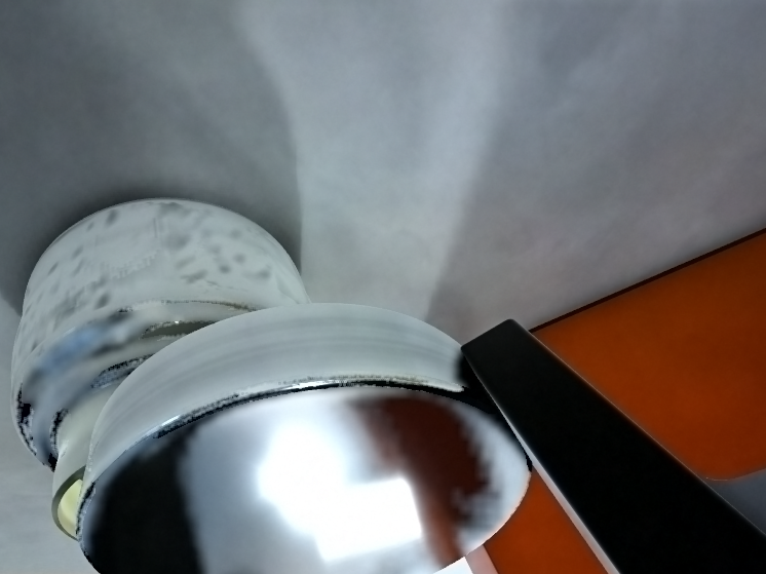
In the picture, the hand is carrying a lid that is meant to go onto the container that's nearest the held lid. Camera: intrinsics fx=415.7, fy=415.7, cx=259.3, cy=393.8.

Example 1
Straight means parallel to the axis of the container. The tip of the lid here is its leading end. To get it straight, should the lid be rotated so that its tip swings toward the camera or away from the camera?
Toward the camera
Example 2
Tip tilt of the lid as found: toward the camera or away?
As found, the tip is tilted 9° away from the camera.
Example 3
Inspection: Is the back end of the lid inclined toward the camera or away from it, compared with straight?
The back end is inclined 9° toward the camera.
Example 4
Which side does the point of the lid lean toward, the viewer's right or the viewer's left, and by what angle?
The viewer's right, 6°
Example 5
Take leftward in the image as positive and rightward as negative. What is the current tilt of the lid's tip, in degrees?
-6°
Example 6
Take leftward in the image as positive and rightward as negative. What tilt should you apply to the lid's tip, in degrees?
6°
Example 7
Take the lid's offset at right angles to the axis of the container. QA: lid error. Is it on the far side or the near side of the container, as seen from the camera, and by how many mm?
Near side, 25.5 mm
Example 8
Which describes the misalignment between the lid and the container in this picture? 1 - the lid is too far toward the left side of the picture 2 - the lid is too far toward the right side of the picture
2
